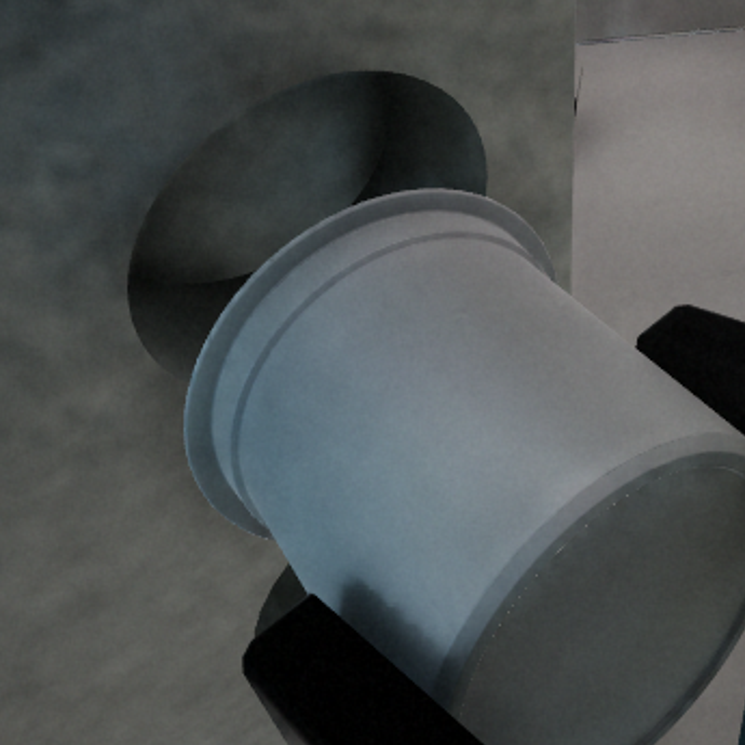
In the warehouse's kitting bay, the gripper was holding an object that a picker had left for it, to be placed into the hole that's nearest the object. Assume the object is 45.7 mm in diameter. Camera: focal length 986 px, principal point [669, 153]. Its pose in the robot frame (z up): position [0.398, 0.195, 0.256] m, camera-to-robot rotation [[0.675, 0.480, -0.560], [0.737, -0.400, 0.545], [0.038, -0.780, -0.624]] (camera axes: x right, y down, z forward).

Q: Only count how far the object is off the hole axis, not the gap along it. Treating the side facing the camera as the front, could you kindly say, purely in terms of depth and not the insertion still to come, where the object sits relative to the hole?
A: Behind it
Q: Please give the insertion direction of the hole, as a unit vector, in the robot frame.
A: [-1.00, 0.00, 0.00]
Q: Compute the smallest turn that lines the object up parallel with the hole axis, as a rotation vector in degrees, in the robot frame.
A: [0, 10, 2]
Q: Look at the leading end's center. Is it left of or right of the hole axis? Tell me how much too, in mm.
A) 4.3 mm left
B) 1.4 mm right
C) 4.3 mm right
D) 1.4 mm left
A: A
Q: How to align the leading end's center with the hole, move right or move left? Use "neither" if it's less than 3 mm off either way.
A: right
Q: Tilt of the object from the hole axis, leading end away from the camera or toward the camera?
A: away
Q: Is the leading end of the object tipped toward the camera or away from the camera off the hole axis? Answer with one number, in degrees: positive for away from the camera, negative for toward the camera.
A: +10
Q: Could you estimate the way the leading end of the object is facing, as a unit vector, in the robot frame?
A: [-0.98, 0.04, -0.17]
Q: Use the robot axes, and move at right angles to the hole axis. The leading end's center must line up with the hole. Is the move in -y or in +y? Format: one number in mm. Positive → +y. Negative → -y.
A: +2.5
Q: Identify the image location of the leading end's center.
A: [389, 365]
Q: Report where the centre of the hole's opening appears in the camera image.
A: [329, 239]
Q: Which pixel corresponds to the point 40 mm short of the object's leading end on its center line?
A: [590, 590]
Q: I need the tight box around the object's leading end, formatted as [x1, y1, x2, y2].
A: [180, 185, 552, 536]
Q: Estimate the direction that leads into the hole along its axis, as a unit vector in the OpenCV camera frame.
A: [-0.68, -0.48, 0.56]
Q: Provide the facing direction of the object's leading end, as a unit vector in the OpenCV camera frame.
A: [-0.64, -0.36, 0.68]
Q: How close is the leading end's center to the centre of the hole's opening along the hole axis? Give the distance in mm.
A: 17.2 mm
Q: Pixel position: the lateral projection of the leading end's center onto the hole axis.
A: [401, 319]
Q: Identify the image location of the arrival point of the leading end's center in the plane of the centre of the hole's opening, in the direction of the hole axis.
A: [319, 283]
